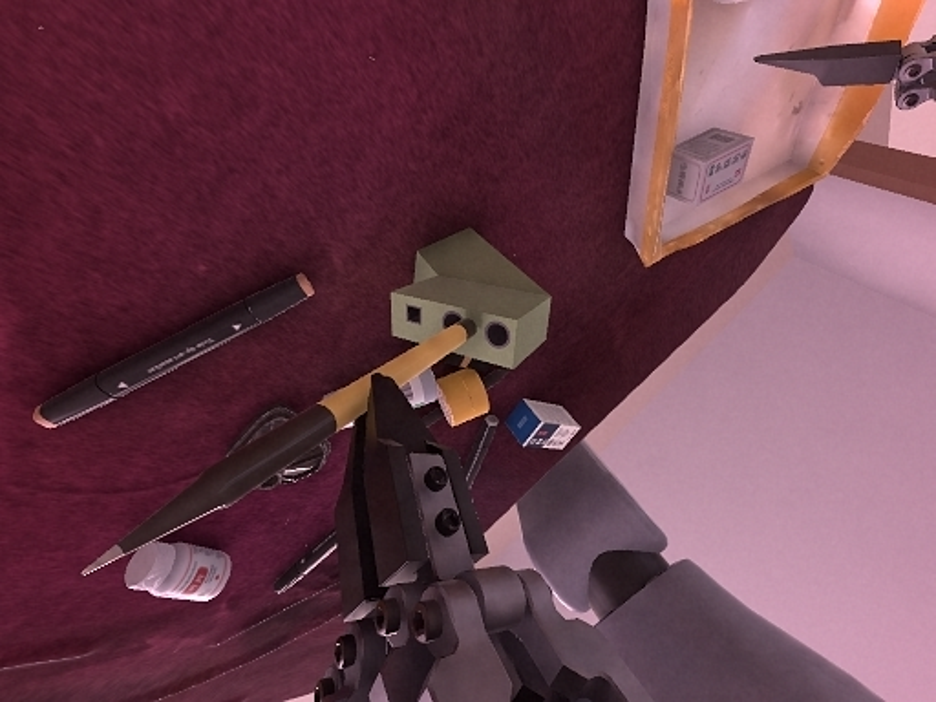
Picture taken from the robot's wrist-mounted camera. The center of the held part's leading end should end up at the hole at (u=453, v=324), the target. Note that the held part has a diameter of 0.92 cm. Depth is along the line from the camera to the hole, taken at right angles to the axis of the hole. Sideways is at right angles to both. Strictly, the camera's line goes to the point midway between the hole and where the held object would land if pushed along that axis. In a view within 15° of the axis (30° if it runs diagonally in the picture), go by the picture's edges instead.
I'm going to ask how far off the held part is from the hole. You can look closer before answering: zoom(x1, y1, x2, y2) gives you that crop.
zoom(350, 210, 540, 400)
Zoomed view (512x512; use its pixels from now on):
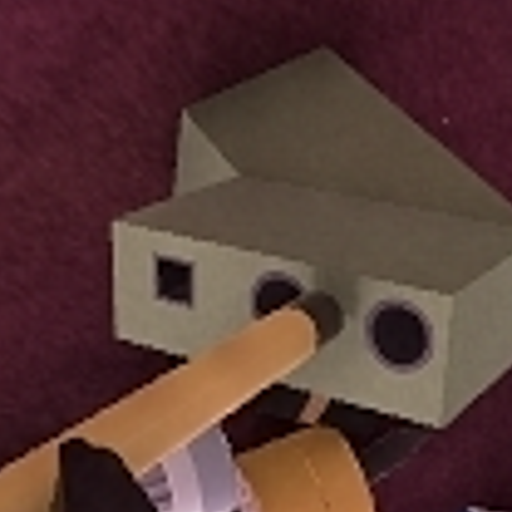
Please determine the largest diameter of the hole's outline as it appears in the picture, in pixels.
60 px
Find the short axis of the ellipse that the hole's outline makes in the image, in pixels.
47 px
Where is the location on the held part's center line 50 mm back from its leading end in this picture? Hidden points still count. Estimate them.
[167, 414]
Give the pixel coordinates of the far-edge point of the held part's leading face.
[301, 326]
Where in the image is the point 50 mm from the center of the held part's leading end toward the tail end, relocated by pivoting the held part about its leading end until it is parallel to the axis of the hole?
[137, 423]
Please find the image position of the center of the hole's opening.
[280, 307]
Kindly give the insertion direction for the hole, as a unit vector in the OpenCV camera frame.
[0.50, -0.34, 0.80]
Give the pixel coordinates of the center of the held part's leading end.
[321, 315]
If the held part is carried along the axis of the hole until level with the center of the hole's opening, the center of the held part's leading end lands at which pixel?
[323, 314]
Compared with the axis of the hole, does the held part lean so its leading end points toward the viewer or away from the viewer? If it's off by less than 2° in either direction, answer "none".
Away
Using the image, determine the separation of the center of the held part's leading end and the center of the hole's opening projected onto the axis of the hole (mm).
0.6 mm
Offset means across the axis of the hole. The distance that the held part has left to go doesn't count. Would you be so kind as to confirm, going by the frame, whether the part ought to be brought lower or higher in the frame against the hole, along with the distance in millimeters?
Higher, 4.7 mm
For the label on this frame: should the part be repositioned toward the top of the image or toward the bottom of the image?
Top
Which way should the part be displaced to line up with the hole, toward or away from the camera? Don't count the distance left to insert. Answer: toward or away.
away
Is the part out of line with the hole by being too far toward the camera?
Yes
